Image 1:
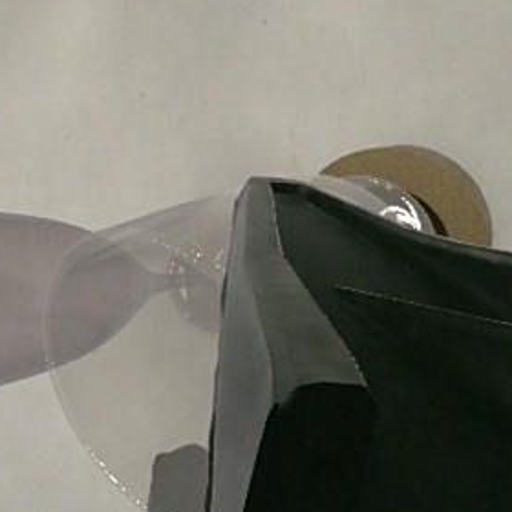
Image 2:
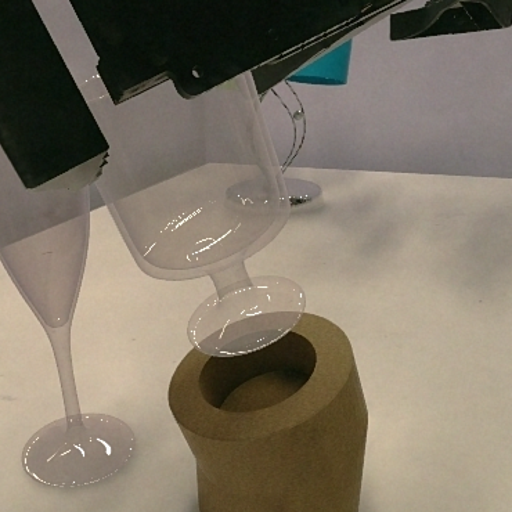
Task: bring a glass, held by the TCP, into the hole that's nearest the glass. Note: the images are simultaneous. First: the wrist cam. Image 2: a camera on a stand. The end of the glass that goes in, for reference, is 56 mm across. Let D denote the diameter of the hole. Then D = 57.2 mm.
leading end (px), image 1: (364, 249)
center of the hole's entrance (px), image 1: (384, 253)
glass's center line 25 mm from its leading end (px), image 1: (340, 269)
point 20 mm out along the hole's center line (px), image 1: (371, 266)
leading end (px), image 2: (246, 317)
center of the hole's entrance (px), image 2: (255, 367)
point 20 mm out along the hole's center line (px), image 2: (243, 335)
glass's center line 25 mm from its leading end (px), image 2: (228, 272)
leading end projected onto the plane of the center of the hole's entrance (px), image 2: (260, 356)
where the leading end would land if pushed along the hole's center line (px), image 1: (380, 235)

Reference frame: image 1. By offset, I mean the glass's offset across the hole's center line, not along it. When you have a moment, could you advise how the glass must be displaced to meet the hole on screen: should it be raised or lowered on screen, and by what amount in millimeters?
Lowered, 7.7 mm

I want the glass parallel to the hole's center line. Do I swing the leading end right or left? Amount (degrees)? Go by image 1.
1.1° left

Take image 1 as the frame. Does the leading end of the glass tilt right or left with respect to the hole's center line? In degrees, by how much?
1.1° right
